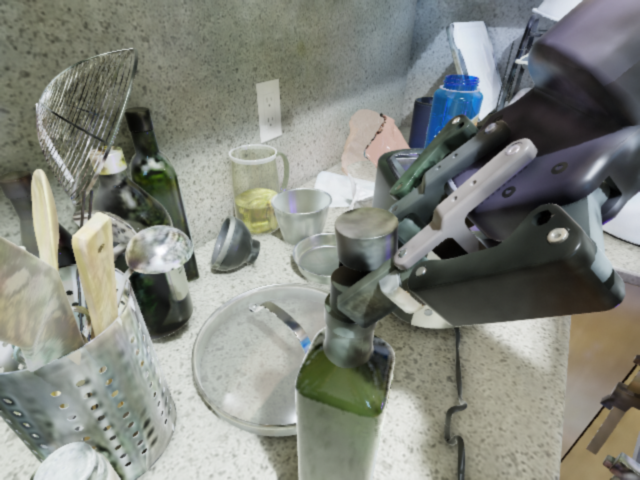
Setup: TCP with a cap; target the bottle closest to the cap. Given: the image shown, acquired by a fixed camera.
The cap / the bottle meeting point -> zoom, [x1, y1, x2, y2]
[310, 190, 430, 310]
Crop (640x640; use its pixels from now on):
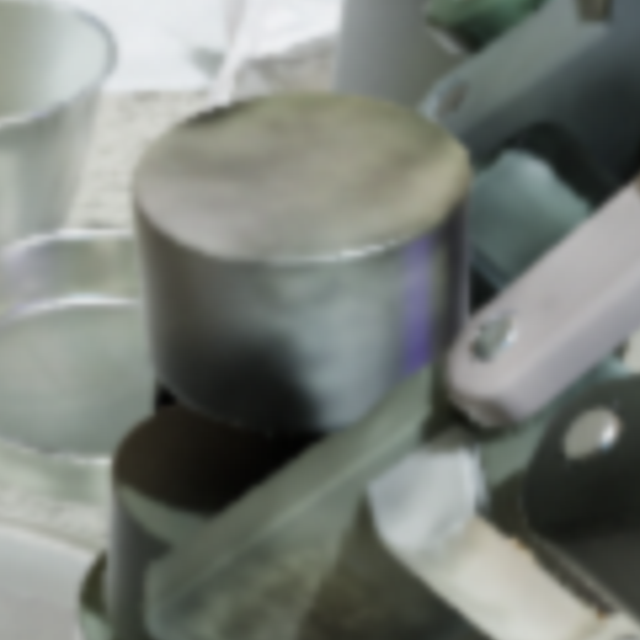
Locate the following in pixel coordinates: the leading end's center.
(304, 342)
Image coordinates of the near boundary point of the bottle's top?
(225, 556)
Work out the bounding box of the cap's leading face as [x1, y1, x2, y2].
[147, 257, 465, 440]
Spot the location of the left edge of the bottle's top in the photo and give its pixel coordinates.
(109, 458)
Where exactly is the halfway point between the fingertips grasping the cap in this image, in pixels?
(218, 548)
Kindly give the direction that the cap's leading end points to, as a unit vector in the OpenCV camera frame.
[0.10, 0.84, 0.53]
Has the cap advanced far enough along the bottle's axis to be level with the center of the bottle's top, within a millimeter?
no
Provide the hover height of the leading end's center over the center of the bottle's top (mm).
15.2 mm
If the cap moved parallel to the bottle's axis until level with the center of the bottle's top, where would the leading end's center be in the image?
(291, 467)
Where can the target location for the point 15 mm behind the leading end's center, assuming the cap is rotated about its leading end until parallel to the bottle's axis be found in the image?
(318, 207)
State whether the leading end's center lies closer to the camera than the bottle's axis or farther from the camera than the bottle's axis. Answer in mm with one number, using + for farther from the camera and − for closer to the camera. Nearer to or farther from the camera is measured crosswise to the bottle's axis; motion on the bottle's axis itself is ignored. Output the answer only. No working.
1.5
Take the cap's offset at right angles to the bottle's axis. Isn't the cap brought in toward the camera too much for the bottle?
No
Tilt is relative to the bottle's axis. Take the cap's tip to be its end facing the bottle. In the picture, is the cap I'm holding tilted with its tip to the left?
No
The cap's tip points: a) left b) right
b
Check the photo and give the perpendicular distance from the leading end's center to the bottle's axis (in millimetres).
5.7 mm
